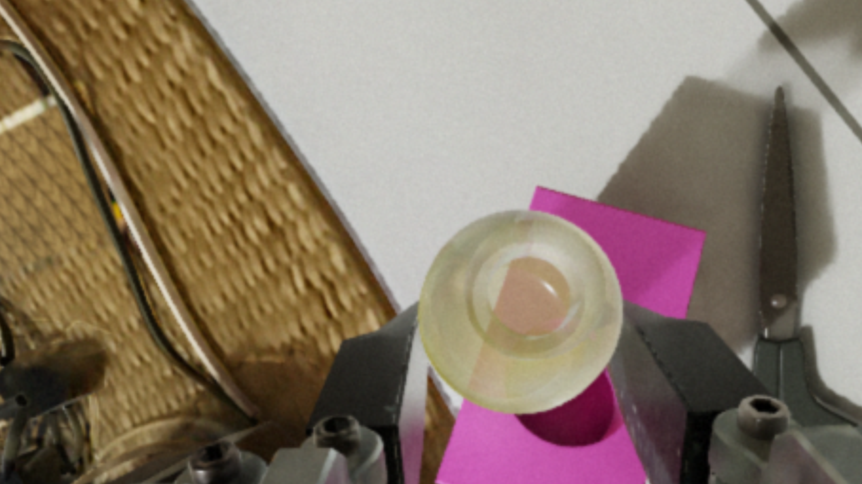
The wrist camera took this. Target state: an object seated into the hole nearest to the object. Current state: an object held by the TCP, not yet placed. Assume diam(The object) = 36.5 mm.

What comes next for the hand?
Tilt the object's tail end 13° toward the top of the picture, pivoting on its leading end. Move the object 18.5 mm right and 12.5 mm toward the bottom of the picture. Then guide it straight in.
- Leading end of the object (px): [504, 332]
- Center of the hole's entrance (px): [570, 380]
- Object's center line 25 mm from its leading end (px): [508, 326]
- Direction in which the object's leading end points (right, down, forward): [0.04, 0.08, 1.00]
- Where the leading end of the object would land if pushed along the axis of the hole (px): [503, 338]
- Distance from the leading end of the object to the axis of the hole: 22.4 mm
